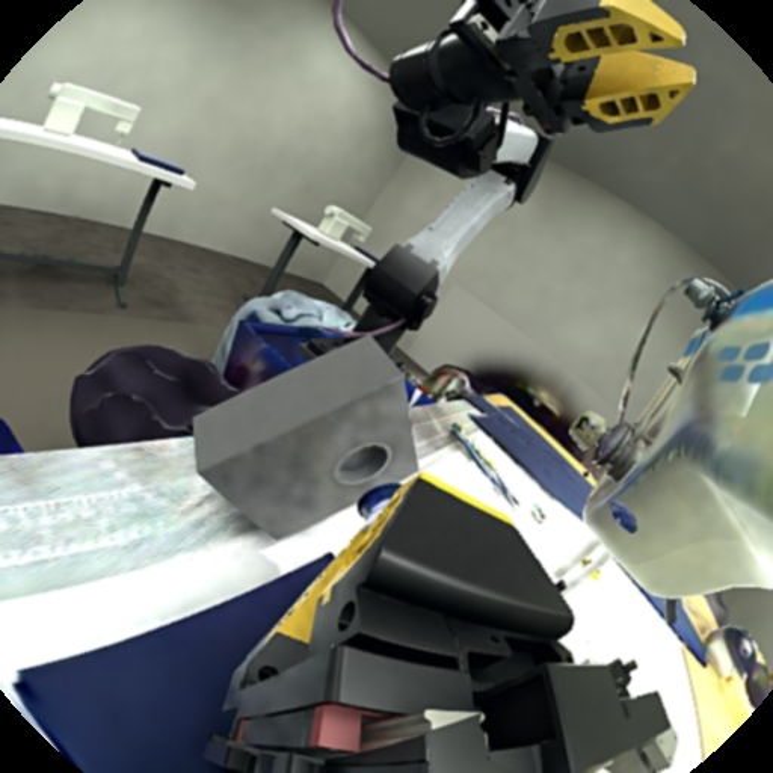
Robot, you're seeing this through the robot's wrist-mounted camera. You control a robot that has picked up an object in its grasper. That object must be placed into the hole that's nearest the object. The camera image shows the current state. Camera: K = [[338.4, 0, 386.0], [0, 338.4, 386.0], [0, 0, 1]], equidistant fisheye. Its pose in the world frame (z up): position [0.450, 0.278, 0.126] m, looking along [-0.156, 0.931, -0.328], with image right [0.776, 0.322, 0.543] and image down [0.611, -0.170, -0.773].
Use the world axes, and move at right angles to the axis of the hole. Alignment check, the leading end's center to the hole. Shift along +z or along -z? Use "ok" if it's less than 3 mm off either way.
-z
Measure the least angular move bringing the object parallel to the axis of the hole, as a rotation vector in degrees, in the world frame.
[0, -1, 10]
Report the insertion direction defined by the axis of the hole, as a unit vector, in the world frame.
[-0.81, 0.58, 0.00]
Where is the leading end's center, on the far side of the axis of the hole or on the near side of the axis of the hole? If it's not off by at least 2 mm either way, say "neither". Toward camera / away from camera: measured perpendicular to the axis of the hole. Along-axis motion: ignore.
Near side
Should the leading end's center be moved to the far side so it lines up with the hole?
Yes
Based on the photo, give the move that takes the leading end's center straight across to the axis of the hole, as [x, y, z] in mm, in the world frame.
[2.7, 3.8, -3.8]
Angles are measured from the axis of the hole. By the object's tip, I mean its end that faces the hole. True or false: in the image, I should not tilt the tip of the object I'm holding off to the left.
False
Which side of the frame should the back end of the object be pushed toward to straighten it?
Right
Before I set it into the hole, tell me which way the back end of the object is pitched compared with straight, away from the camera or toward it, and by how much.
Toward the camera by 7.2°
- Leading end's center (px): (384, 501)
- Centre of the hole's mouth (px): (363, 464)
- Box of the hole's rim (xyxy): [338, 445, 387, 481]
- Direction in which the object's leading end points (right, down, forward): [-0.31, -0.56, 0.77]
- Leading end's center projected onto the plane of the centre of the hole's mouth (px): (359, 458)
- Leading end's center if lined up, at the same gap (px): (387, 506)
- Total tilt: 10.0°
